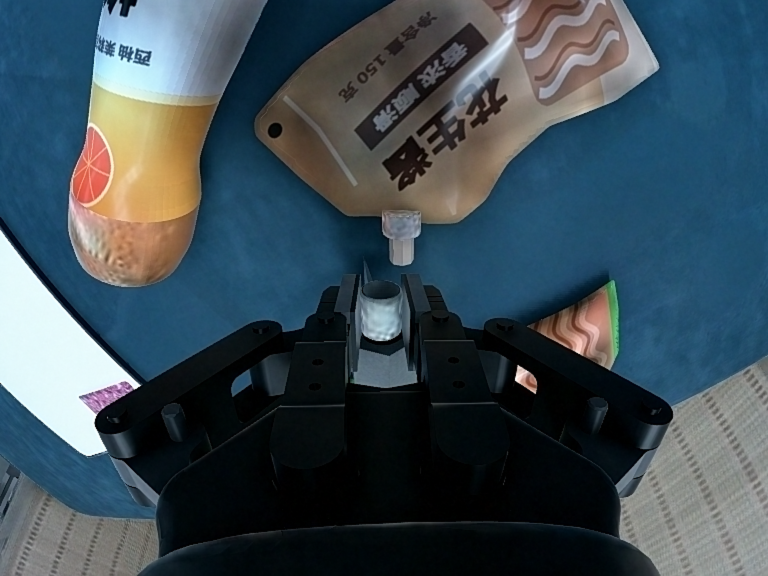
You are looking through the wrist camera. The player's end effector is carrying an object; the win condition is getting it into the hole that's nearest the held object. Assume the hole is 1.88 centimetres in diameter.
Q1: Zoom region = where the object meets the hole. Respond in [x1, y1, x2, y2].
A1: [320, 240, 440, 360]
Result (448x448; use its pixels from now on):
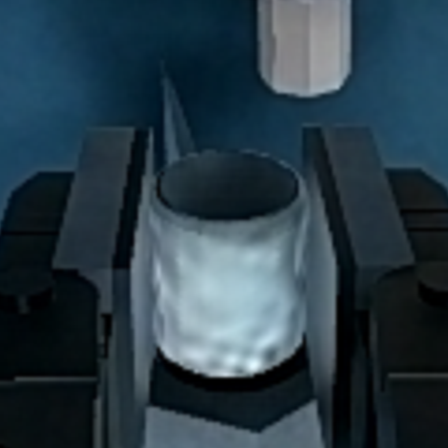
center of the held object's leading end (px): (228,336)
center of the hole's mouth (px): (233,336)
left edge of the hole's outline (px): (149,338)
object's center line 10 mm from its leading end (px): (227,259)
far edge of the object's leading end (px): (227,291)
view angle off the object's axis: 52.3°
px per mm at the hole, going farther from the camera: 5.7
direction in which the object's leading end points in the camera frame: [0.00, 0.85, 0.52]
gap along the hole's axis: 5 mm
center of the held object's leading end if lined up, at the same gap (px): (233,301)
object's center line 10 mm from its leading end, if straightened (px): (226,262)
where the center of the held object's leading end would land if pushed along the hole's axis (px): (229,371)

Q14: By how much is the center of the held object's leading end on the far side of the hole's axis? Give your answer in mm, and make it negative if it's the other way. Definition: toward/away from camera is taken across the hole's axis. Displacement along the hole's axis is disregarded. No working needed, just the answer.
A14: -6

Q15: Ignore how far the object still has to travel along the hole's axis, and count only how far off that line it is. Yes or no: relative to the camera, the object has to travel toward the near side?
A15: No
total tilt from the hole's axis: 3.0°
